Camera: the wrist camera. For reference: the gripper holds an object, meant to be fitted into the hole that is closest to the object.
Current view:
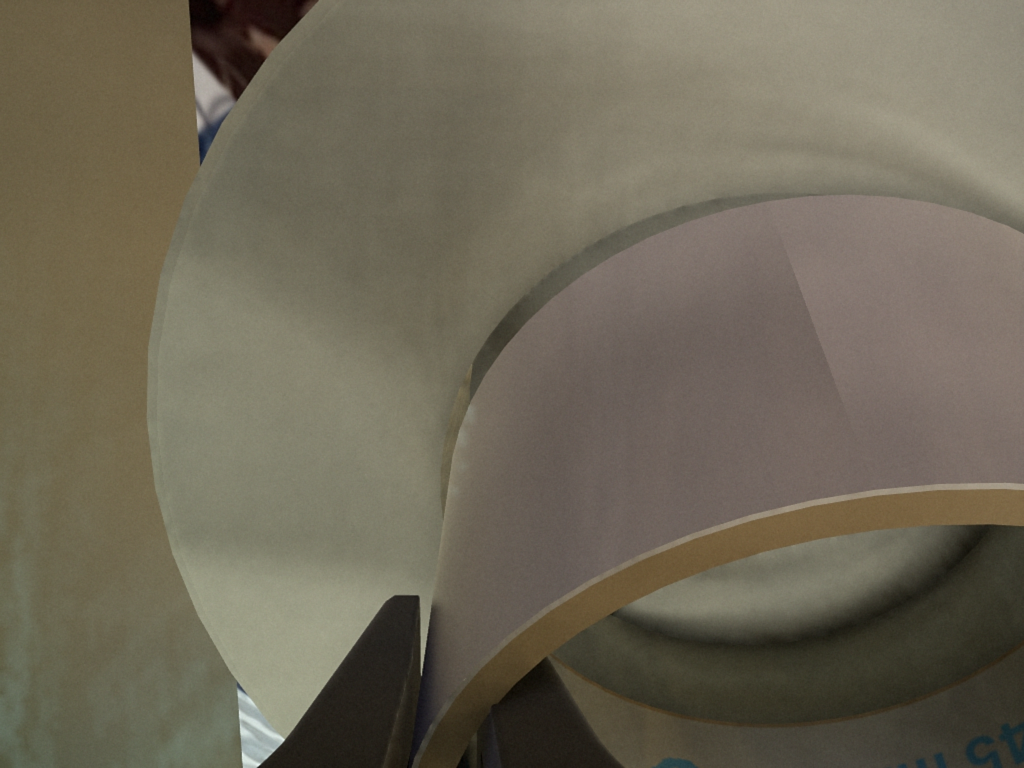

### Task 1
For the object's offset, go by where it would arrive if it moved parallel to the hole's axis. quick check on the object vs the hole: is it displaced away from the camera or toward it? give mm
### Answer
toward the camera, 5 mm

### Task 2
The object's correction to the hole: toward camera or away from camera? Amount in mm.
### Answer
Away from camera, 5 mm.

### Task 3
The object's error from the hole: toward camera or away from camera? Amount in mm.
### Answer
Toward camera, 5 mm.

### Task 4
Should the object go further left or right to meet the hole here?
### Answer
left

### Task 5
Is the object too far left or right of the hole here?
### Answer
right

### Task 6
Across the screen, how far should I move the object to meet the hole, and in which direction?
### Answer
4 mm to the left

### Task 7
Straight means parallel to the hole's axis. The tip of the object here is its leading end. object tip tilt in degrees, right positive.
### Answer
-2

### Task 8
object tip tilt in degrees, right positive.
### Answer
-2

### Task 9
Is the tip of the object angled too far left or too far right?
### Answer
Too far left

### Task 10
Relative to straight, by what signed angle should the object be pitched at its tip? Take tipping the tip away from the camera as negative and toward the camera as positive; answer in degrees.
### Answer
-10°
